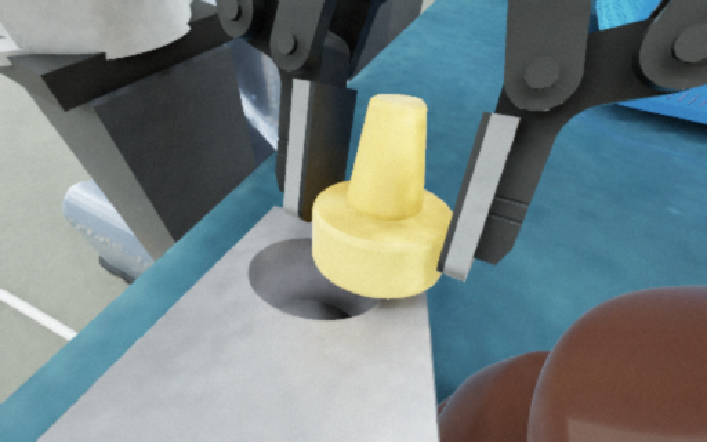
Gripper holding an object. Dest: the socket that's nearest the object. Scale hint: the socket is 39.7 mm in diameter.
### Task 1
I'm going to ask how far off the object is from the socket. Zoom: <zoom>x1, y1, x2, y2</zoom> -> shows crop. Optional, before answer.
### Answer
<zoom>180, 60, 550, 430</zoom>
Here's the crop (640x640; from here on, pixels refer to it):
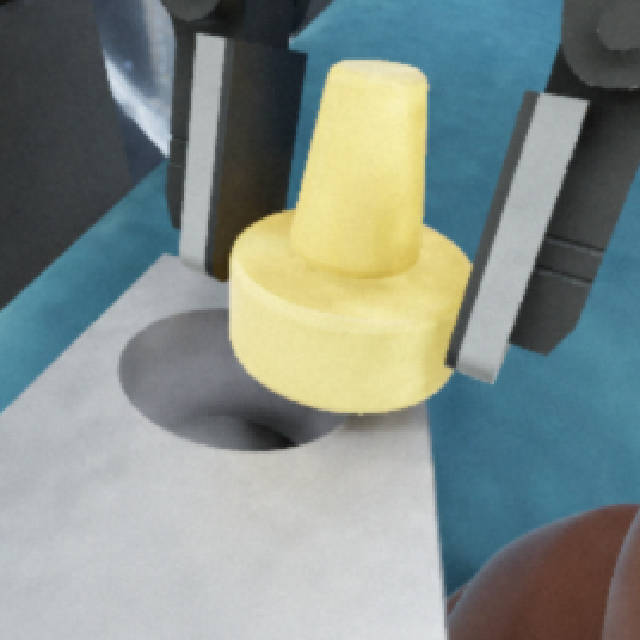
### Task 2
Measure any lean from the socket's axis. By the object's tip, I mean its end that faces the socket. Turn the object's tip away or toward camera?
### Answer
toward
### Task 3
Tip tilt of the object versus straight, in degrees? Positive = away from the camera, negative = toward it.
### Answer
+5.7°
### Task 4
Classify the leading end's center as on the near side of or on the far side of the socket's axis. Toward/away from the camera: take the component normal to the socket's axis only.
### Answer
Far side
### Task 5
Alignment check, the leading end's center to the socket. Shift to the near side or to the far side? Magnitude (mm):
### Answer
5.8 mm to the near side
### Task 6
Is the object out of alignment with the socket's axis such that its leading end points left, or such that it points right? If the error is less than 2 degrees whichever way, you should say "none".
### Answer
Right
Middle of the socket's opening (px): x=241, y=367
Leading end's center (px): x=342, y=338
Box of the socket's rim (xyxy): [118, 308, 355, 450]
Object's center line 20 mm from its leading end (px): x=356, y=235
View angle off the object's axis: 54.1 degrees
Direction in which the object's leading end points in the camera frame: [-0.07, 0.86, 0.51]
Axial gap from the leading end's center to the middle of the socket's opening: 6.0 mm
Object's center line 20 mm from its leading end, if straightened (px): x=368, y=232
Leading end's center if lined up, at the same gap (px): x=245, y=337
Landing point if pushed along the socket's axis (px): x=335, y=367
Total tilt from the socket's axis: 7.8 degrees
